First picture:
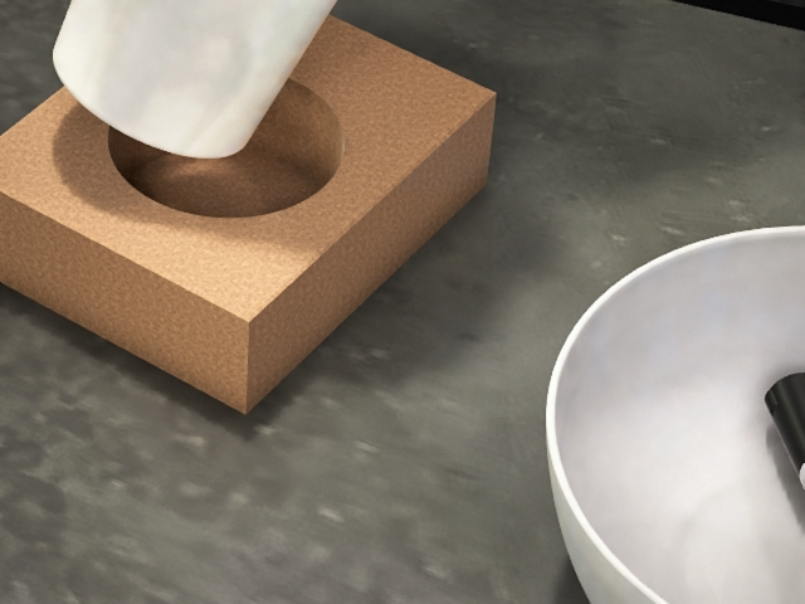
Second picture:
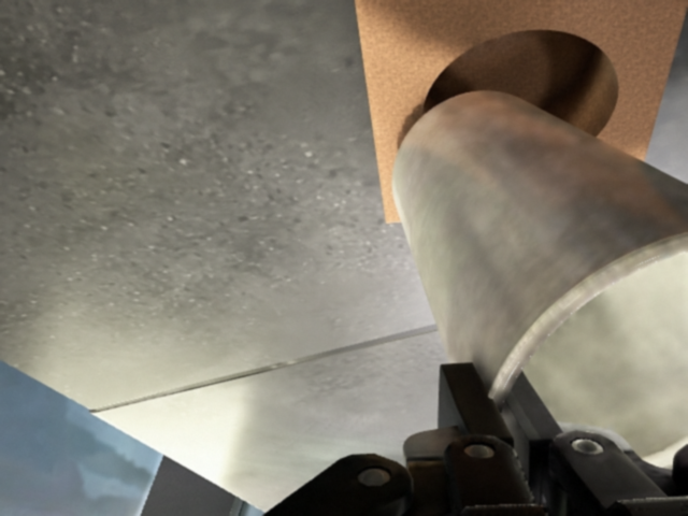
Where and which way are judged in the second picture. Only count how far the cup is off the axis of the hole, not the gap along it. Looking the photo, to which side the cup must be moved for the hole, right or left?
Right
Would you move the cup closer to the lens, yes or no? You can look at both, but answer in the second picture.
Yes
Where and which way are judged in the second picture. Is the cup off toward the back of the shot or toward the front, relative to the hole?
Toward the back
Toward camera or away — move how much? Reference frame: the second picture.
11.5 mm toward the camera.
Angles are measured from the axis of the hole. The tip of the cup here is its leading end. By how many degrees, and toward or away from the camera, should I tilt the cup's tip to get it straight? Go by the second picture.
23 degrees, toward the camera.
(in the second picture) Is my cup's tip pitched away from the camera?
Yes.
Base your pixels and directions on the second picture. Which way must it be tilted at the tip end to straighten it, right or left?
right
